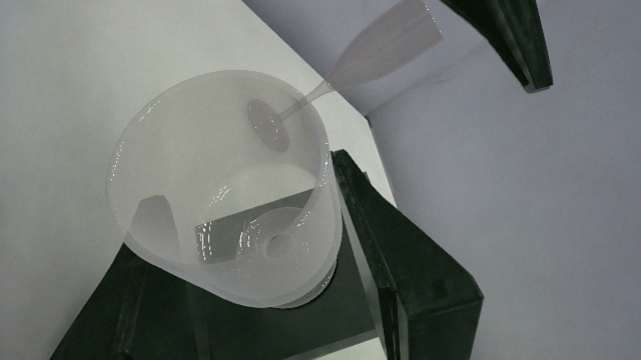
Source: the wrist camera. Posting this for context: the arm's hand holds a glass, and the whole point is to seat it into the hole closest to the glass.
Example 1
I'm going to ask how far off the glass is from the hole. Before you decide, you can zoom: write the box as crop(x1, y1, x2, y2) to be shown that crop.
crop(110, 60, 410, 360)
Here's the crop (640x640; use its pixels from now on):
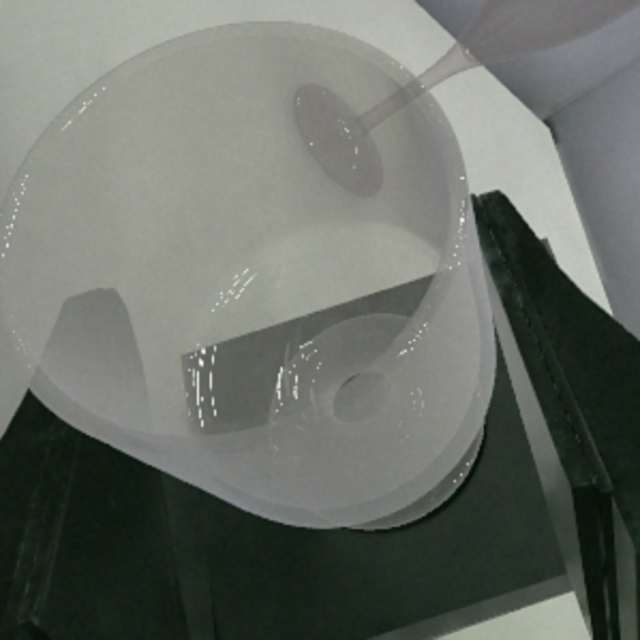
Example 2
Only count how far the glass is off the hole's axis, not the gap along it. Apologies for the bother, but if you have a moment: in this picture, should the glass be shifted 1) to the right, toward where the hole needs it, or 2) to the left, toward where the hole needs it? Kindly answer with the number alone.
2
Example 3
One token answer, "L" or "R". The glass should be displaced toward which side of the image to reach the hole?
L
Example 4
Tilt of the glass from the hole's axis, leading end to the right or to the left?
Left
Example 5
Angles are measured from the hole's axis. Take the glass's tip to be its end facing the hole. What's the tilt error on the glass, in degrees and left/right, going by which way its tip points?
2° left
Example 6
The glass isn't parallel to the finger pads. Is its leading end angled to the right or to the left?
Right
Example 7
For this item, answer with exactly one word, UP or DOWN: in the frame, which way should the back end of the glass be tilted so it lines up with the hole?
UP
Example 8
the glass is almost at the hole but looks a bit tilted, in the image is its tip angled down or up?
its tip is angled up.
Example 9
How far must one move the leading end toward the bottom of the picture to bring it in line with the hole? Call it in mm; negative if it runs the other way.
-3
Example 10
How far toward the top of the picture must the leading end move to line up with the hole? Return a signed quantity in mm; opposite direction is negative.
+3
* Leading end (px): (377, 418)
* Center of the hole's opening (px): (383, 427)
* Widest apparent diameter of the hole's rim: 210 px
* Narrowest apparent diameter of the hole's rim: 193 px
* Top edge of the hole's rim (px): (387, 332)
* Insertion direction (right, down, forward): [0.14, 0.48, 0.87]
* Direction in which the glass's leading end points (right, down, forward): [0.11, 0.43, 0.90]
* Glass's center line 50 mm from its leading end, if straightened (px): (325, 343)
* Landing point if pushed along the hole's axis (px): (390, 437)
